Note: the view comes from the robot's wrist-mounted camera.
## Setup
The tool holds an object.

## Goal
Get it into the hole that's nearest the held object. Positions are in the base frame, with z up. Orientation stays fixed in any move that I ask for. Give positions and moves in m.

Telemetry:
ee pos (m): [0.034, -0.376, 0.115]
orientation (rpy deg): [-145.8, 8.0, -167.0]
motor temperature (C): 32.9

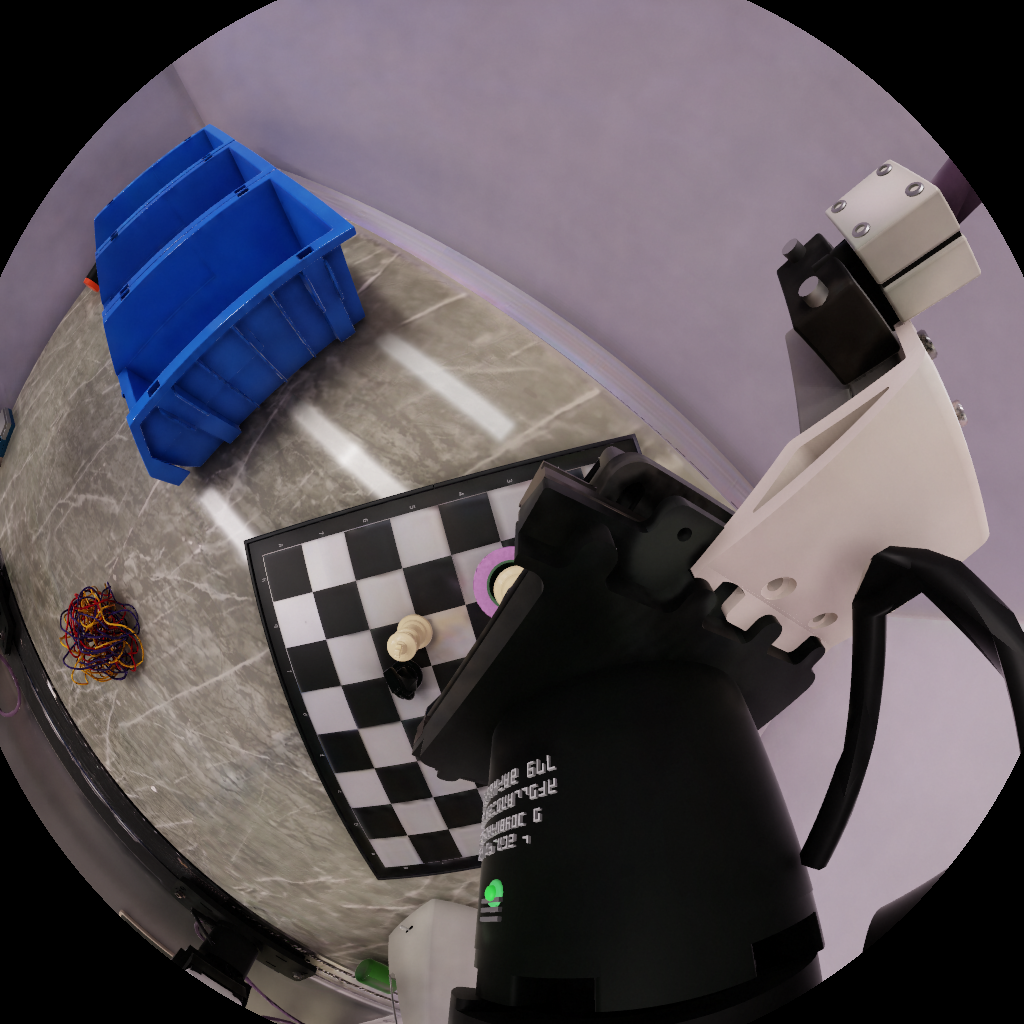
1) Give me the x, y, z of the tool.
[0.034, -0.376, 0.115]
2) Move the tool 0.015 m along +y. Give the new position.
[0.034, -0.361, 0.115]
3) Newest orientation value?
[-145.8, 8.0, -167.0]
